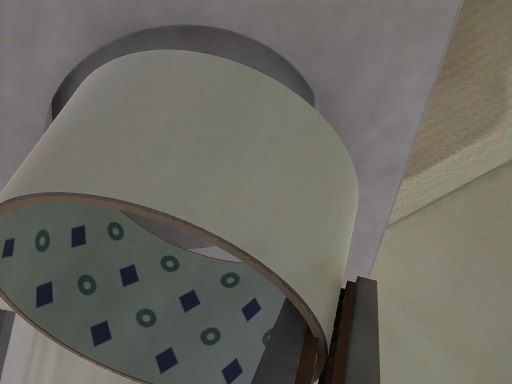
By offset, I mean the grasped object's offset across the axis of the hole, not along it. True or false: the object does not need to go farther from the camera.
False
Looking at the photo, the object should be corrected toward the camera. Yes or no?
No
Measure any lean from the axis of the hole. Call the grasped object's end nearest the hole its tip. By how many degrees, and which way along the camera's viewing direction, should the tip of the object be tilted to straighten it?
7.7° away from the camera
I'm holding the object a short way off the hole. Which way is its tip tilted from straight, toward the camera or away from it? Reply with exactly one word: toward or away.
toward
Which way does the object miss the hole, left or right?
right
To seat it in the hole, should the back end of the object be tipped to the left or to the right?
right
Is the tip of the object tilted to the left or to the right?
The tip is tilted to the right.
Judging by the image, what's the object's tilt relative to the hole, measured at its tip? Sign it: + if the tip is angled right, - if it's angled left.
21.2°
